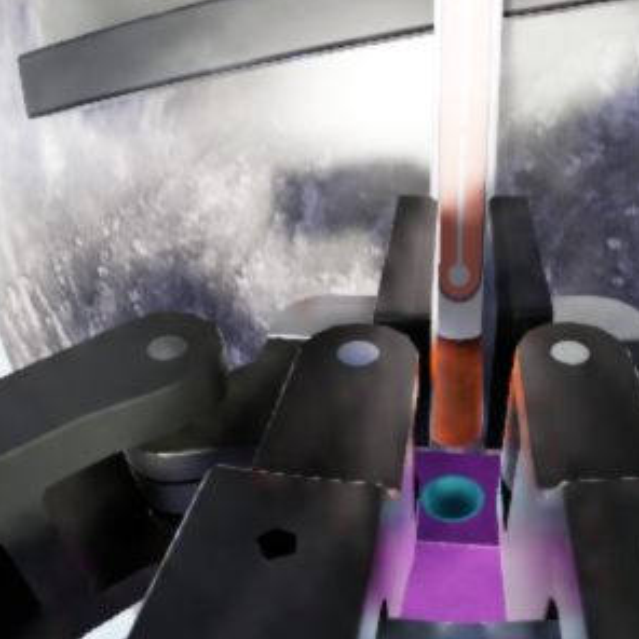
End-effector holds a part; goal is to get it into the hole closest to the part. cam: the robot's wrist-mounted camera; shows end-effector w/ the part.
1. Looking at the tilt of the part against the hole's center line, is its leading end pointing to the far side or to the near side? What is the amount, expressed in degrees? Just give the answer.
near side, 4.4°

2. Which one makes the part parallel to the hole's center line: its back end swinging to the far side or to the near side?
near side

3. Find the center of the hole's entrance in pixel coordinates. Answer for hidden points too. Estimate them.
[452, 497]

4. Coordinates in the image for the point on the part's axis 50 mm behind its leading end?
[462, 179]

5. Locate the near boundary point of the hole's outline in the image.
[452, 518]

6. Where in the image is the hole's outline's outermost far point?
[452, 477]

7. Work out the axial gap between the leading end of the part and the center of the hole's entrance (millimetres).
21 mm

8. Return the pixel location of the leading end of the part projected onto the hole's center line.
[452, 429]

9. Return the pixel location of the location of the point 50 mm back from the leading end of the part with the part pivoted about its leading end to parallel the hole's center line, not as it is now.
[456, 188]

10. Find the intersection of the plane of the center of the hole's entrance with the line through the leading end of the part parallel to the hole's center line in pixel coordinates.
[454, 498]
